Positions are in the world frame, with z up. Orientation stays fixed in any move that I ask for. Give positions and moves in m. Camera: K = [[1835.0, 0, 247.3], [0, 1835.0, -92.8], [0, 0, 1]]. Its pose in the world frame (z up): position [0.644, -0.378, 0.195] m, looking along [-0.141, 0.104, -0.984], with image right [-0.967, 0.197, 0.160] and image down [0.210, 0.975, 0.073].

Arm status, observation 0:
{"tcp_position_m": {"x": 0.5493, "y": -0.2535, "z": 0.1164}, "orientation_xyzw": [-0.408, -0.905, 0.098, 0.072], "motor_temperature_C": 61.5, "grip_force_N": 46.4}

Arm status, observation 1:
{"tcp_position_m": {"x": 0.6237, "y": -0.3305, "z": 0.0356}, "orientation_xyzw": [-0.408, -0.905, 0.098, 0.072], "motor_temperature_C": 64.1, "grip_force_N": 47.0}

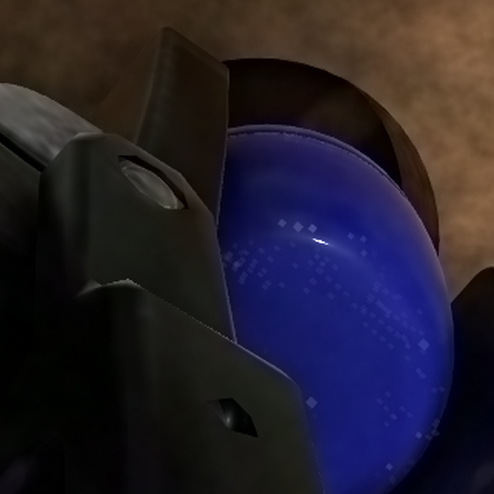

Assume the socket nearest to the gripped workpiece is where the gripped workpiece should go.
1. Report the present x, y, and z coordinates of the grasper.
{"x": 0.6237, "y": -0.3305, "z": 0.0356}
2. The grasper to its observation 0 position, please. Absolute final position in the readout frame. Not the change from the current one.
{"x": 0.5493, "y": -0.2535, "z": 0.1164}
